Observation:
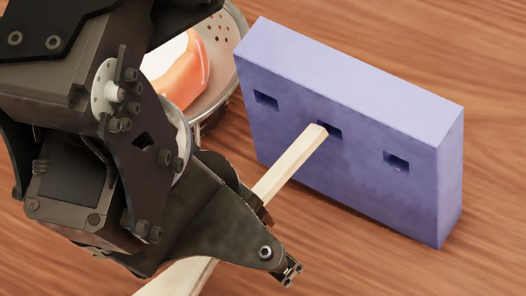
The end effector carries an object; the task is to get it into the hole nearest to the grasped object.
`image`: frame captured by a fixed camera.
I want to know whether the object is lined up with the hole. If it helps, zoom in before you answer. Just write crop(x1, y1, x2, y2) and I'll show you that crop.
crop(260, 90, 370, 200)
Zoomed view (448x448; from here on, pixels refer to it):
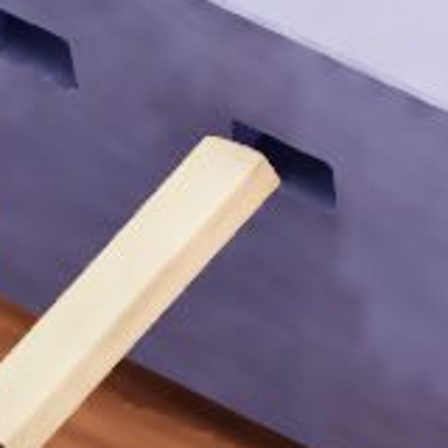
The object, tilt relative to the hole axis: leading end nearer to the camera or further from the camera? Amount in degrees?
11° nearer
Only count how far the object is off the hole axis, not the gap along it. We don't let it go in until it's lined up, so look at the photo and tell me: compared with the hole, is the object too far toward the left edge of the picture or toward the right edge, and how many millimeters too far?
Toward the left edge, 4 mm
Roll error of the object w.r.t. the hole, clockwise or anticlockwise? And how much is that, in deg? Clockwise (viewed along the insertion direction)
14° anticlockwise
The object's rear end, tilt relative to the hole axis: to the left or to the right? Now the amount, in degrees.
6° left
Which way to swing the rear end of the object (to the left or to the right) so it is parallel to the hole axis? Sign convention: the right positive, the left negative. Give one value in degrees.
+6
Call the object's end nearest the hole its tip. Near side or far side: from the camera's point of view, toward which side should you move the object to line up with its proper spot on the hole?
Far side
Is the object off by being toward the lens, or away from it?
Toward the lens, 3 mm.
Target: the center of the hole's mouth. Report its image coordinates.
[284, 167]
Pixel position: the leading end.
[250, 153]
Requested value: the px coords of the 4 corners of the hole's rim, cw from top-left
[229, 116], [332, 165], [338, 218], [237, 170]
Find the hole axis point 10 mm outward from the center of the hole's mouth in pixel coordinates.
[234, 238]
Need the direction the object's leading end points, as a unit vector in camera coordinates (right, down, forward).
[0.66, -0.73, 0.20]
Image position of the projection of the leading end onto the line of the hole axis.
[273, 182]
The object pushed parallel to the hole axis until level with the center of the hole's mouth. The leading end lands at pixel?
[260, 138]
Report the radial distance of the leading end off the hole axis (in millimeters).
5
